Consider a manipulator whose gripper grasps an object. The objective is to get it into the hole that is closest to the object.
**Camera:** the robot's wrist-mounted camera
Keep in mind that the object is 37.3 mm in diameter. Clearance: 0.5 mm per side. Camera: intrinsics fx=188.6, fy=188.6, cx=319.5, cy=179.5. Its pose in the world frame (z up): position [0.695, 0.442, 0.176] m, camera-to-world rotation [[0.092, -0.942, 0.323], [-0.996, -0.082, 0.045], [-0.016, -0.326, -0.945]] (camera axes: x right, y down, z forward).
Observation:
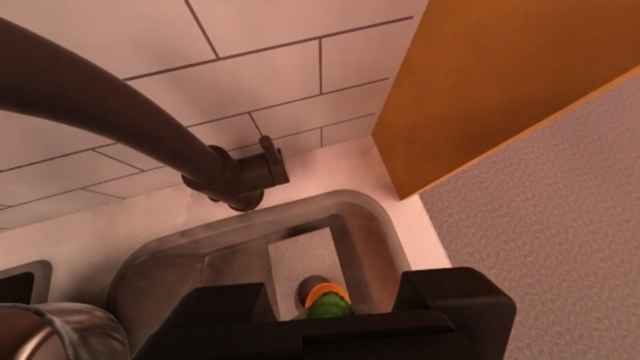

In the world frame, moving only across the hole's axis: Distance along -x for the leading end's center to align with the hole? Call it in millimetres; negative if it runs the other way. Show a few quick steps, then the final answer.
Move right ≈ -10.9 mm, along [0.09, -1.00, 0.00]
Move toward the bottom of the picture ≈ -4.2 mm, along [-1.00, -0.09, 0.00]
x: -10.9 × 0.09 + -4.2 × -1.0 = 3.2 mm
So: -3.2
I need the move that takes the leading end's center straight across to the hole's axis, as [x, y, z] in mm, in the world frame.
[3.2, 11.3, 0.0]
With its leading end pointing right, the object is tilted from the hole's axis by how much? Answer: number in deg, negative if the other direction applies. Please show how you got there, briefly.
Leading end at [328, 306]
30 mm back along its center line: [328, 315]
If it were straight, that would be at [329, 320]
The difference has a component of 0.4 px left
At about 1.43 px/mm, that's 0.4 / 1.43 = 0.3 mm
Its rear end leans asin(0.3 / 30) = 1° that way, so its leading end points right
So: 1
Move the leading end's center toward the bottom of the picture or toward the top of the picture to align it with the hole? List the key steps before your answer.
Leading end at [328, 306], hole at [315, 298]
Gap along the axis ≈ 8.4 mm
Pushed straight in, it lands at [327, 304]
Its miss has a component of 5.4 px toward the bottom of the picture
Scale that way ≈ 1.29 px/mm
Offset = 5.4 / 1.29 = 4.2 mm
So: up
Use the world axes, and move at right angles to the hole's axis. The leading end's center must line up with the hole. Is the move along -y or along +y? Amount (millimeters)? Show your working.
Move right ≈ -10.9 mm, along [0.09, -1.00, 0.00]
Move toward the bottom of the picture ≈ -4.2 mm, along [-1.00, -0.09, 0.00]
y: -10.9 × -1.0 + -4.2 × -0.09 = 11.3 mm
So: 11.3 mm +y
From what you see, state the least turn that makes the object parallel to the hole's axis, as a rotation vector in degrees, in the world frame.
[1, -5, 0]
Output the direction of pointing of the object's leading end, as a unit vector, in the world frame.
[-0.09, -0.02, -1.00]
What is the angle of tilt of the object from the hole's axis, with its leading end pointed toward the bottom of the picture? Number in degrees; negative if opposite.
5
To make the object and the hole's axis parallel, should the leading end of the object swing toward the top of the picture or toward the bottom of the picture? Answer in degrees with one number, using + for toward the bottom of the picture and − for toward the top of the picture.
-5
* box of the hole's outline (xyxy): [294, 274, 336, 323]
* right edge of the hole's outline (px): [336, 298]
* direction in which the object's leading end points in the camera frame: [0.02, 0.41, 0.91]
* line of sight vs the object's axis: 10 degrees
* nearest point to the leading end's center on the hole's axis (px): [315, 301]
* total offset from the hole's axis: 11.7 mm
